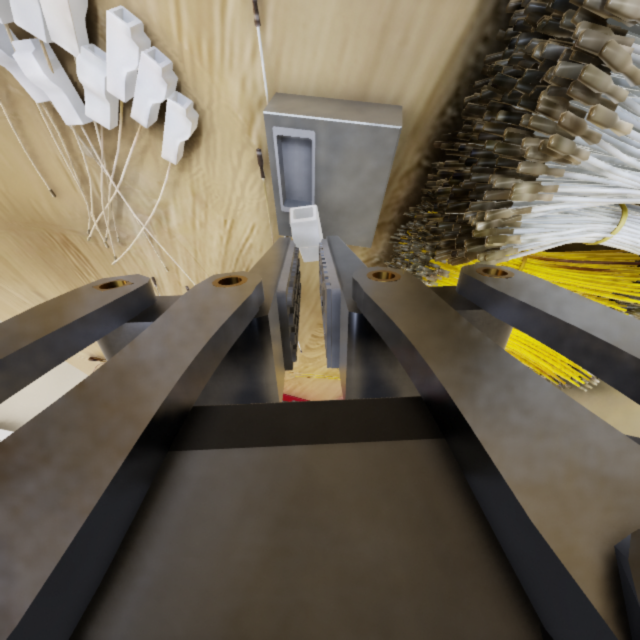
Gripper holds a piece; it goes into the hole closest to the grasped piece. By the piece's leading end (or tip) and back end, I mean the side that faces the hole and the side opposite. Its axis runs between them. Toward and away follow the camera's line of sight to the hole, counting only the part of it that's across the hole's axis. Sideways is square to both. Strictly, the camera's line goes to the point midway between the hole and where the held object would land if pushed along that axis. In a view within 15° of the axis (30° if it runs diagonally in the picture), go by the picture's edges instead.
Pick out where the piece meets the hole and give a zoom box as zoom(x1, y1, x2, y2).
zoom(230, 60, 470, 300)
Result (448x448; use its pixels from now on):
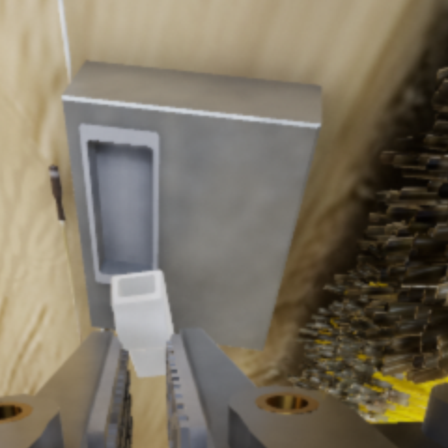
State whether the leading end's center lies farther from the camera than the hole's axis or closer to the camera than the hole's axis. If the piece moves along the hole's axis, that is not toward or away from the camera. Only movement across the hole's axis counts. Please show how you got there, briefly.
Leading end at (148, 316), hole at (123, 217)
Gap along the axis ≈ 25.7 mm
Pushed straight in, it lands at (167, 248)
Its miss has a component of 9.2 px farther from the camera
Scale that way ≈ 3.89 px/mm
Offset = 9.2 / 3.89 = 2.4 mm
Final answer: Farther
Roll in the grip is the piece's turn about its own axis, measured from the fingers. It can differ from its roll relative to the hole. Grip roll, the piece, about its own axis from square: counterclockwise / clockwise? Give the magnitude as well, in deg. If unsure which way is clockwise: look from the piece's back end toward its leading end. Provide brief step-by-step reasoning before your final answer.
Across its leading end, its midline runs from (125, 319) to (170, 314)
Square in the fingers, that would run from (125, 317) to (170, 316)
So it's rolled about 8° counterclockwise
Final answer: 8° counterclockwise
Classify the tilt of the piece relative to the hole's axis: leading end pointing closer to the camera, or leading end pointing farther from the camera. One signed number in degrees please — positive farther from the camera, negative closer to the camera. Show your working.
Leading end at (148, 316)
10 mm back along its center line: (149, 356)
If it were straight, that would be at (138, 348)
The difference has a component of 5.1 px farther from the camera
At about 3.57 px/mm, that's 5.1 / 3.57 = 1.4 mm
Its back end leans asin(1.4 / 10) = 8° that way, so its leading end points closer to the camera
Final answer: -8
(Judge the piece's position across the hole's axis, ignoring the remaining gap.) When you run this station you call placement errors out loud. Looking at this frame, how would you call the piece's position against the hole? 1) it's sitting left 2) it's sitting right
2
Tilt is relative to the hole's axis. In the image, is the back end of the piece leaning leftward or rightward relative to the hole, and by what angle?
Rightward, 16°
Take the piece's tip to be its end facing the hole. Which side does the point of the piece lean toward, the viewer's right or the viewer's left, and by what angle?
The viewer's left, 16°
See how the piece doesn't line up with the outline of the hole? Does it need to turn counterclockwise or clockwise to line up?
clockwise
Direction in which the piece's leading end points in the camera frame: [-0.04, -0.94, 0.33]
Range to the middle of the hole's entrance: 13.1 cm
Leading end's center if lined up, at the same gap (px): (96, 285)
